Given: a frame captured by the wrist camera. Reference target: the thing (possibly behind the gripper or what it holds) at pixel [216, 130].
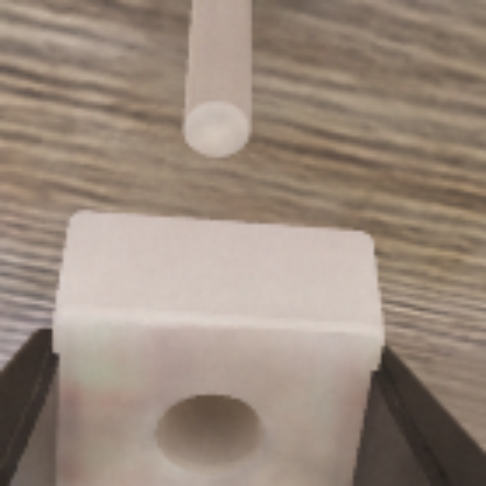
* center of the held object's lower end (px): (212, 330)
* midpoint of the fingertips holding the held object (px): (200, 362)
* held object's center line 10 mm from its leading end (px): (210, 397)
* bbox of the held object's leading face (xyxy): [61, 207, 375, 438]
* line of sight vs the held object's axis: 41 degrees
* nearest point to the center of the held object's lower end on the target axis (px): (207, 358)
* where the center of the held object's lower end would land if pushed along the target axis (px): (220, 106)

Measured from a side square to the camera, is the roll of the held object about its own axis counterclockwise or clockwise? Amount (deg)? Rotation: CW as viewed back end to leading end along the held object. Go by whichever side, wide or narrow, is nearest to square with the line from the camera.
4 degrees clockwise

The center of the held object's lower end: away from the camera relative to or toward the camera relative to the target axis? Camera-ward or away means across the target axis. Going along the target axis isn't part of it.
toward

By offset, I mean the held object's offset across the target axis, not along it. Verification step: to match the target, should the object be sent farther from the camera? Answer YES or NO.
YES

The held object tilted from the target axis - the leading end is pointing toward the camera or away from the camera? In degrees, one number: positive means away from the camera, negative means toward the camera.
1

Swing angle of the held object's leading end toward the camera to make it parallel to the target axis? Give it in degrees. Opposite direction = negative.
1

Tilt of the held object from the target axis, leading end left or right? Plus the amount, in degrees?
0 degrees
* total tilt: 1 degree
